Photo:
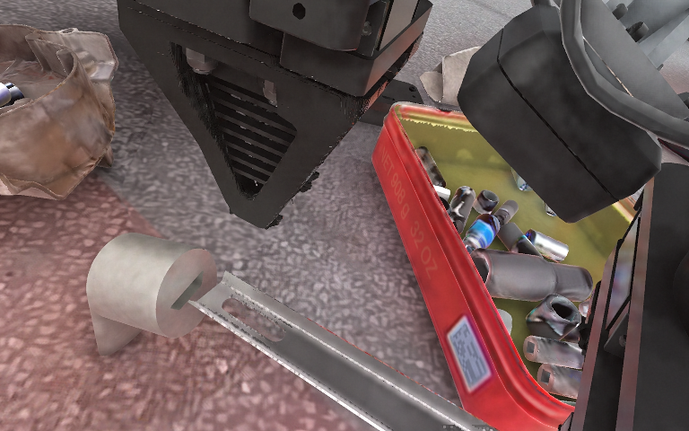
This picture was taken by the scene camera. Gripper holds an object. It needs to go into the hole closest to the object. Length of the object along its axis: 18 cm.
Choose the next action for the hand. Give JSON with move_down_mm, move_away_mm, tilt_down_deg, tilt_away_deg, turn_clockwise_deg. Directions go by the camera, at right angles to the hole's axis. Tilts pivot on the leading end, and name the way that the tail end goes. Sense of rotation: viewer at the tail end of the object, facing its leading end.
{"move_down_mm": 3.7, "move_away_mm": -2.6, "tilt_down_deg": -14, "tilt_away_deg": 5, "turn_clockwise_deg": 0}
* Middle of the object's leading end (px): (208, 288)
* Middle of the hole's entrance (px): (189, 292)
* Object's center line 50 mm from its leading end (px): (298, 345)
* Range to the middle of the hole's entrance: 19.3 cm
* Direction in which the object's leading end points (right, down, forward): [-0.83, -0.36, 0.42]
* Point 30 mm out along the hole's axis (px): (249, 309)
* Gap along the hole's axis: 0.0069 m
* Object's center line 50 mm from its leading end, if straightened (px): (313, 316)
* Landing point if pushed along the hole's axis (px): (195, 285)
